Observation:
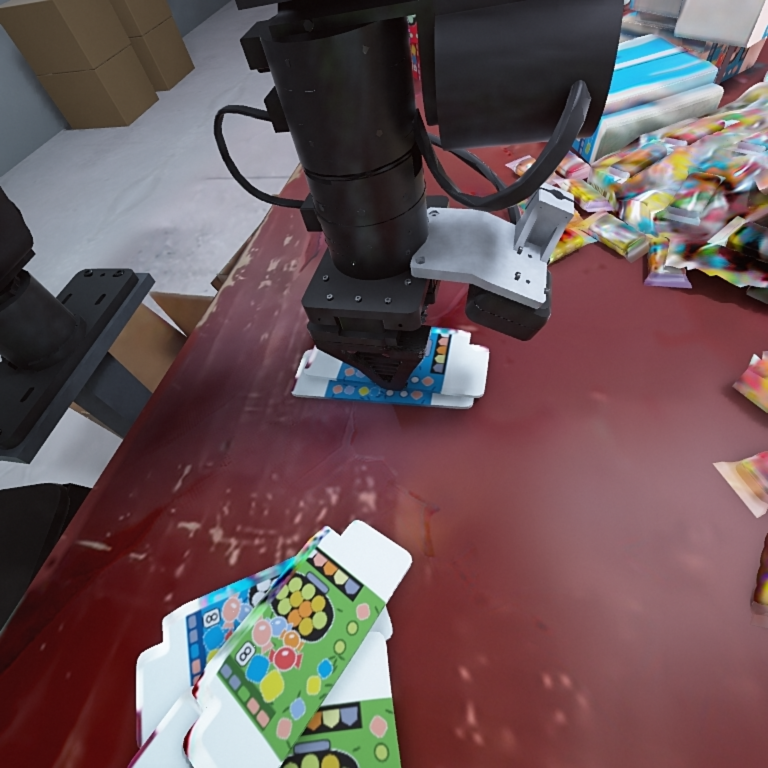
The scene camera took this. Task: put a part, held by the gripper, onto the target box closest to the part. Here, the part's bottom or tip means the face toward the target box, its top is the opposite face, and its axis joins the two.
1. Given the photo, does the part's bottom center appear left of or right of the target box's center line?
right
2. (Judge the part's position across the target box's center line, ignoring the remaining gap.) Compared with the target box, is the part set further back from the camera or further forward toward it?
Further back
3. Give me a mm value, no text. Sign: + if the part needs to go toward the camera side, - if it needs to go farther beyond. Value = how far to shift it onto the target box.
8
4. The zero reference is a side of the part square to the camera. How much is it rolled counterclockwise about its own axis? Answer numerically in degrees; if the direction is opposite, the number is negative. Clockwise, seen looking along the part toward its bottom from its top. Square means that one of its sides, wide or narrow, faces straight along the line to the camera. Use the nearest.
-22
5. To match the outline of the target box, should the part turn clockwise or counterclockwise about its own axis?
counterclockwise
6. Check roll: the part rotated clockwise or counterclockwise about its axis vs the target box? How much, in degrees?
4° clockwise
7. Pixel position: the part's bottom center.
(397, 355)
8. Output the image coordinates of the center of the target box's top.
(383, 367)
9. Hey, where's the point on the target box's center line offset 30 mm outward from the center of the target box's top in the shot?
(377, 341)
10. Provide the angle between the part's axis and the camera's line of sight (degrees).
40
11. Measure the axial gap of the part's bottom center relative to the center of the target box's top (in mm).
1
